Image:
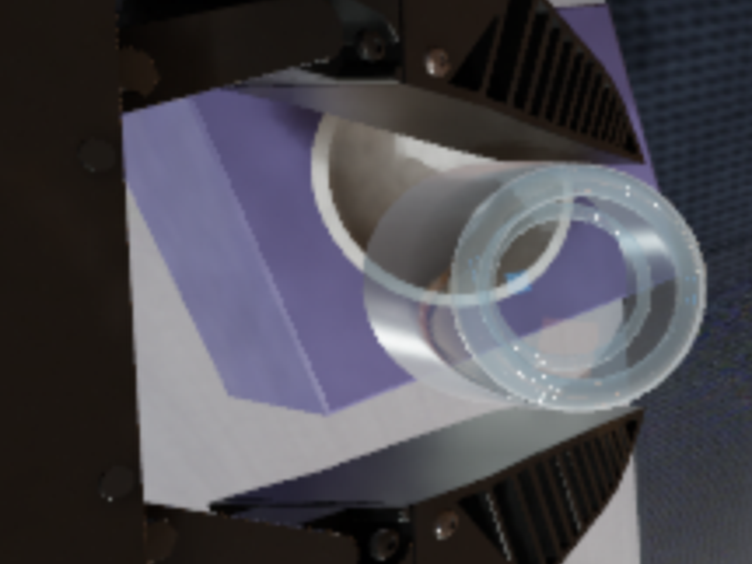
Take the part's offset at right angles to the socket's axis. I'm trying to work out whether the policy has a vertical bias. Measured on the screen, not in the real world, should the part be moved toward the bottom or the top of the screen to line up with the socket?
Top
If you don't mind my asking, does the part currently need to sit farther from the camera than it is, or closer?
farther
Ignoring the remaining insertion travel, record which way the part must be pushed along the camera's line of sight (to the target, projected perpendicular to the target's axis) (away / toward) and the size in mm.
Away, 6.8 mm
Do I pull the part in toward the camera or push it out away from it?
Push it out away from the camera, 6.8 mm.
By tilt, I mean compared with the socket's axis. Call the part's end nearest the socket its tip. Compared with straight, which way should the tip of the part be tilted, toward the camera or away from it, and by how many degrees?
Toward the camera, 12°
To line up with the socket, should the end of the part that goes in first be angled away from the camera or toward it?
toward
